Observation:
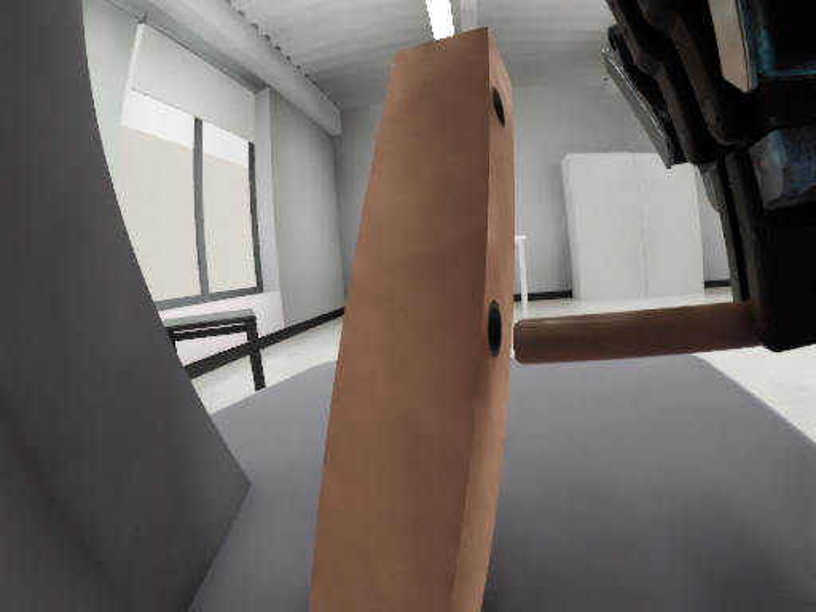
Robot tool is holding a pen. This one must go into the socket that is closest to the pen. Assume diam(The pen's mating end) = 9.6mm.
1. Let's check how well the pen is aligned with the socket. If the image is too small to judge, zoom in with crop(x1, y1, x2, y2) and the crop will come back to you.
crop(440, 220, 690, 470)
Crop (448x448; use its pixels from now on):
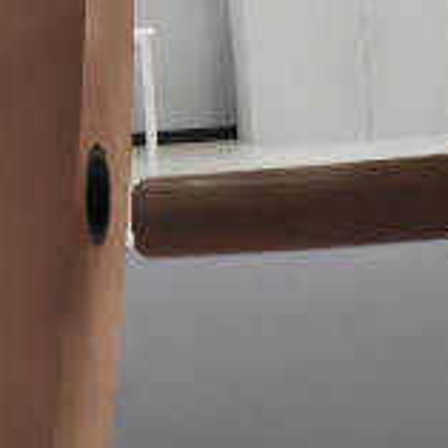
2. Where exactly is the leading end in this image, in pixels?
(136, 219)
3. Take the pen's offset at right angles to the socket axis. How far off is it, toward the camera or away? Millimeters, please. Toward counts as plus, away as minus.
+4 mm
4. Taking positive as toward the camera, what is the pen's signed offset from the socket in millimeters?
+4 mm
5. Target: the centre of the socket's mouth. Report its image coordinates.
(98, 195)
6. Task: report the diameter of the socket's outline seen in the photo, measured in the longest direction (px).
85 px
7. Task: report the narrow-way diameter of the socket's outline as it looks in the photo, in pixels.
22 px
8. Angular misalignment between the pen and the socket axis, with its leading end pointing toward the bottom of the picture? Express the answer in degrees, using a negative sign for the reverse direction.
3
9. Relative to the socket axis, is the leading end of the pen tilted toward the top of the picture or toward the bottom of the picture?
Down
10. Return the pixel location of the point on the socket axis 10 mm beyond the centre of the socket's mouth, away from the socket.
(178, 193)
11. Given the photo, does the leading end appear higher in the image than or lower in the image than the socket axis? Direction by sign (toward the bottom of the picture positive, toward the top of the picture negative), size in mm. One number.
3
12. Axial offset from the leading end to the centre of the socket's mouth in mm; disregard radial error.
6 mm
